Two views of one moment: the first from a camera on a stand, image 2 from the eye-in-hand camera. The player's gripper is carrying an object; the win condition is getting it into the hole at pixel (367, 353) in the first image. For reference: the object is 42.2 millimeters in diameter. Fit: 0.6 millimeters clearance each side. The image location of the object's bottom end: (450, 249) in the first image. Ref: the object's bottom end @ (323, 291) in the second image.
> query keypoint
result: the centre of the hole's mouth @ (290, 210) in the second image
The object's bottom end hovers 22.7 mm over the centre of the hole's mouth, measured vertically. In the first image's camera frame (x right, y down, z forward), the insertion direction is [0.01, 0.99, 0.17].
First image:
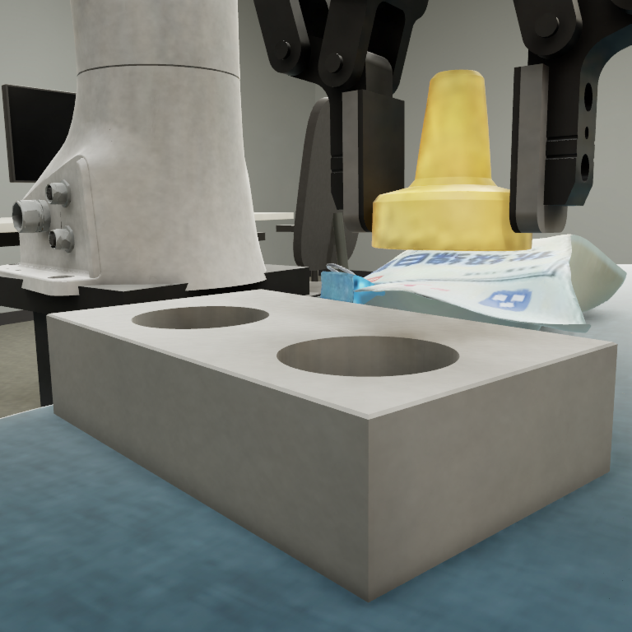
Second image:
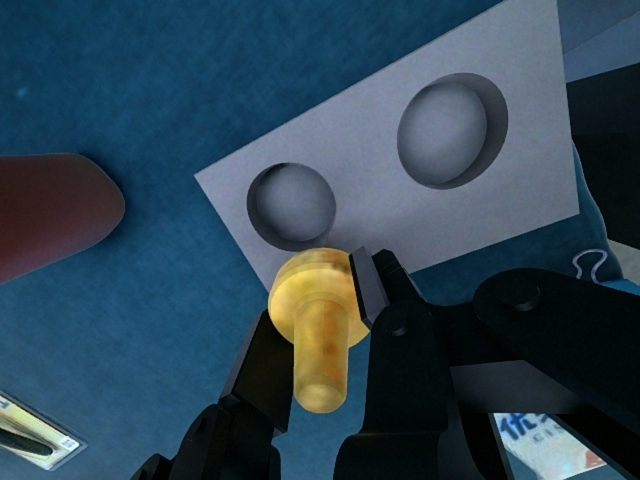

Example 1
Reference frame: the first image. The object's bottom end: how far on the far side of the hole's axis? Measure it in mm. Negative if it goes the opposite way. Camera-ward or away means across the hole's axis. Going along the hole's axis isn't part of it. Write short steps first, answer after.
The first image: leading end at (450, 249), hole at (367, 353)
The second image: leading end at (323, 291), hole at (290, 210)
Let g be the gap along the axis, d the offset away from the first image's camera, and s the offset to the right in the first image
s ≈ 20.4 mm
In the first image it looks 27.8 mm out along the axis: 0.98 g + 0.22 d - 0.01 s = 27.8
In the second image it looks 31.4 mm across the axis (right is positive): 0.97 d + 0.25 s = 31.4
Solving: g = 22.5 mm, d = 27.1 mm
So: 27.1
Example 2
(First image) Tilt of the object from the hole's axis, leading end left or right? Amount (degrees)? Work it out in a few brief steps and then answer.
Leading end at (450, 249)
30 mm back along its center line: (452, 133)
If it were straight, that would be at (452, 133)
The difference has a component of 0.5 px left
At about 3.92 px/mm, that's 0.5 / 3.92 = 0.1 mm
Its tail end leans asin(0.1 / 30) = 0° that way
So: 0°
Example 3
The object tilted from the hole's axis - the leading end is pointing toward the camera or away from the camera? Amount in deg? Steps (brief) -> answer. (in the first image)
If it were straight, the object would be seen about 86° from end-on
It's seen about 87° from end-on
Its tail end leans 87 - 86 = 1° away from the camera, so its leading end points toward the camera
So: toward, 1°
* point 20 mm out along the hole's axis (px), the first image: (367, 269)
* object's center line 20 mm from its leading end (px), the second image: (321, 324)
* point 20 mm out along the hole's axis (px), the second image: (281, 222)
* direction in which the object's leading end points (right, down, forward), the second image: [0.05, -0.37, 0.93]
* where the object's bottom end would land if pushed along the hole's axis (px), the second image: (325, 266)
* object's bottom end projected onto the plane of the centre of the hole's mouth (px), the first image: (448, 333)
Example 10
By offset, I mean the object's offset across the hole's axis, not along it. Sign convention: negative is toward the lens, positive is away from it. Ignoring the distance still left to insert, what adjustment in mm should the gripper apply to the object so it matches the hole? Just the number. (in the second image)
-23.1
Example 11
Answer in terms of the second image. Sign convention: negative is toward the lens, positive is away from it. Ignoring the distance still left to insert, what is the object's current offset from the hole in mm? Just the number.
23.1
